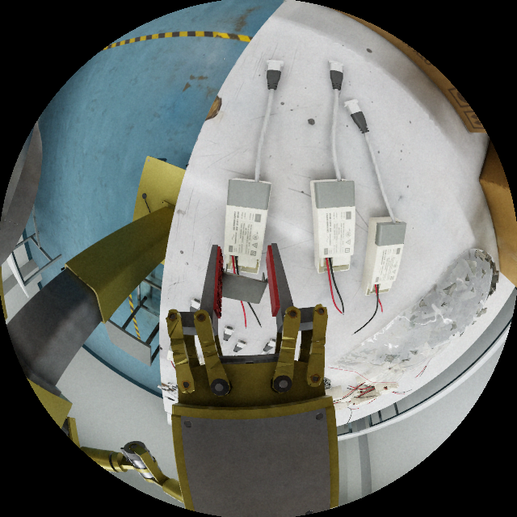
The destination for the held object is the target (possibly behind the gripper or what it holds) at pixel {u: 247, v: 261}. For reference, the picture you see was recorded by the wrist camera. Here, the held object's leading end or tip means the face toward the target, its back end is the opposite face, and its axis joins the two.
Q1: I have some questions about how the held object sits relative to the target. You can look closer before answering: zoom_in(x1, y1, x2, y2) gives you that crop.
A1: zoom_in(190, 220, 290, 320)
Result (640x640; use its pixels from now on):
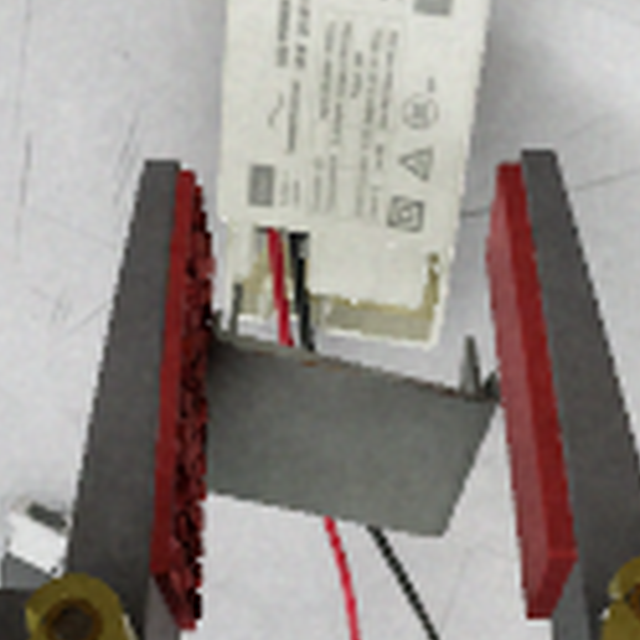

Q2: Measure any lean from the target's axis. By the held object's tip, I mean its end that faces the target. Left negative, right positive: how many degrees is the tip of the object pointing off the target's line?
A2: -9°

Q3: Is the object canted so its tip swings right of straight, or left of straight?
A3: Left

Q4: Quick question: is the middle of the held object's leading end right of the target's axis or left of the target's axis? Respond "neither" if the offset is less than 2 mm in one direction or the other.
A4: neither

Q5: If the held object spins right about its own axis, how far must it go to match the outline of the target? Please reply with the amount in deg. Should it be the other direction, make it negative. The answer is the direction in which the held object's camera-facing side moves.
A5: -11

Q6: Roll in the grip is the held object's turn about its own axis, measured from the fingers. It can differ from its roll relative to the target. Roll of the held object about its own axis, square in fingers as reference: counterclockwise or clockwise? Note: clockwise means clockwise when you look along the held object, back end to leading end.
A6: clockwise

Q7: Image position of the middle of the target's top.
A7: [367, 269]

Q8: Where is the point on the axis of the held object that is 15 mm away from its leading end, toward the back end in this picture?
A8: [338, 432]

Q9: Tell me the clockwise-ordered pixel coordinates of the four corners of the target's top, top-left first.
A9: [311, 228], [429, 244], [421, 310], [307, 293]

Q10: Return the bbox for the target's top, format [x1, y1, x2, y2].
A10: [307, 228, 429, 310]

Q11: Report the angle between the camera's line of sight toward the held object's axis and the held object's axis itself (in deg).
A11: 33°

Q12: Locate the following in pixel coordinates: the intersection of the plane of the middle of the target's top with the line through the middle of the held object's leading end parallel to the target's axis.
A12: [368, 269]

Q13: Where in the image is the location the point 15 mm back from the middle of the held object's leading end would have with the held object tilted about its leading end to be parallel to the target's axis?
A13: [319, 434]
